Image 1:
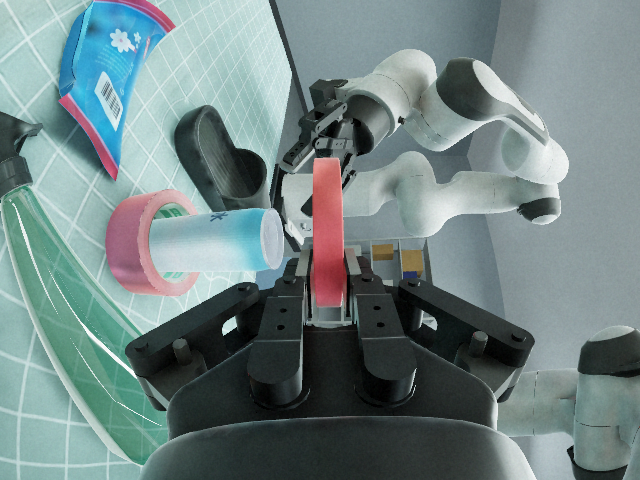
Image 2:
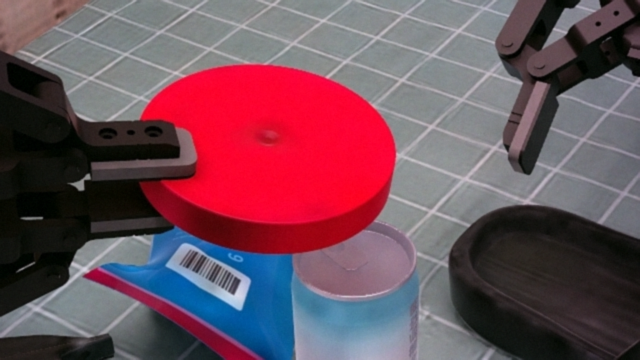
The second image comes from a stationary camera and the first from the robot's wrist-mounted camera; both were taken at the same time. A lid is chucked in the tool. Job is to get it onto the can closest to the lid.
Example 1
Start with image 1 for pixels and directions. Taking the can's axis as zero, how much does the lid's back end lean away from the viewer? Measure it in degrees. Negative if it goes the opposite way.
9
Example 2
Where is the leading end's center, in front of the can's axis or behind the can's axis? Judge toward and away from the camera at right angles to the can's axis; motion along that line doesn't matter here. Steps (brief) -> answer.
Image 1: leading end at (316, 232), can at (274, 238)
Image 2: leading end at (264, 168), can at (354, 255)
Let g be the gap along the axis, d the offset away from image 1's camera, and s the offset downward in image 1
s ≈ -2.5 mm
In image 1 it looks 27.5 mm out along the axis: 0.94 g + 0.33 d = 27.5
In image 2 it looks -33.5 mm across the axis (right is positive): 1.0 d - 0.04 s = -33.5
Solving: g = 41.1 mm, d = -33.6 mm
=> in front
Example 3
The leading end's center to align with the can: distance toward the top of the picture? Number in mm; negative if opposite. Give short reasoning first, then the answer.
Leading end at (316, 232), can at (274, 238)
Gap along the axis ≈ 40.9 mm
Pushed straight on, it lands at (258, 236)
Its miss has a component of 3.4 px toward the top of the picture
Scale that way ≈ 1.34 px/mm
Offset = 3.4 / 1.34 = 2.5 mm
=> -2.5
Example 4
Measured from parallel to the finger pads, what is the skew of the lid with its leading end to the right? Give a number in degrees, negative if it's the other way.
-89
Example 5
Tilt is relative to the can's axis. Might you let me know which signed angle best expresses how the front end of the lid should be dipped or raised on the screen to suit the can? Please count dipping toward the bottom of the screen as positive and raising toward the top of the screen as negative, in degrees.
+2°
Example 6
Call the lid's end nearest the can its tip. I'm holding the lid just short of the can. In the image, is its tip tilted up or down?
Up
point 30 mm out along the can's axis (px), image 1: (311, 236)
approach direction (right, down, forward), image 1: [-0.98, 0.05, 0.18]
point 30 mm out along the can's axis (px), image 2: (353, 195)
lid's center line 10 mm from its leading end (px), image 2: (266, 147)
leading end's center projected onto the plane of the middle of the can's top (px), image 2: (270, 251)
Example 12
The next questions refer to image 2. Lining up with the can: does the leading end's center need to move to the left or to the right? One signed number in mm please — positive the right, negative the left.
33.3
